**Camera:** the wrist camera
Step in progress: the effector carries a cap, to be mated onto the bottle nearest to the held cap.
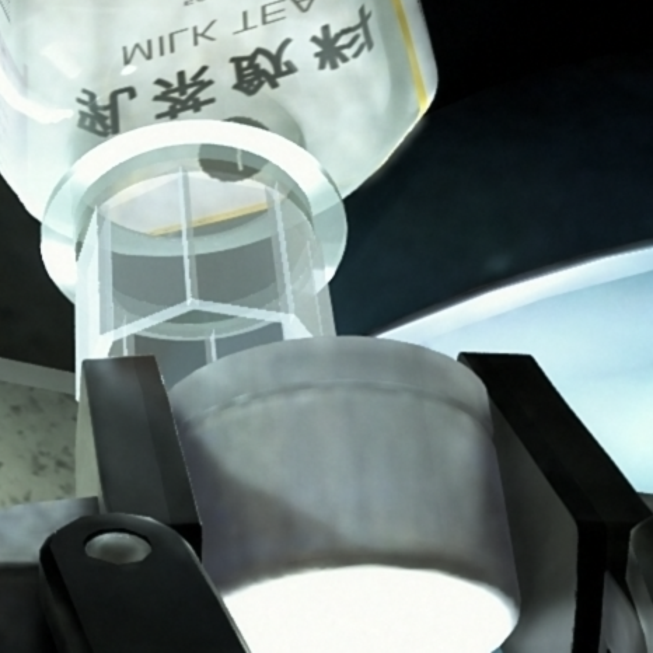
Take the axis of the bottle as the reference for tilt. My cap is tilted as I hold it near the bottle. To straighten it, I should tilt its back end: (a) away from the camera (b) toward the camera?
b
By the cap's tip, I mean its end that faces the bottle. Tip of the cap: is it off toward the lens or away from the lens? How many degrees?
Toward the lens, 12°
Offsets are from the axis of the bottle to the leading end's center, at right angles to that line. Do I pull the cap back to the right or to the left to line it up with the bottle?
left
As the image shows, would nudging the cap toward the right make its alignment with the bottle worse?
Yes
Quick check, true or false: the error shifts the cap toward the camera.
True
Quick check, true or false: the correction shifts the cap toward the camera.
False
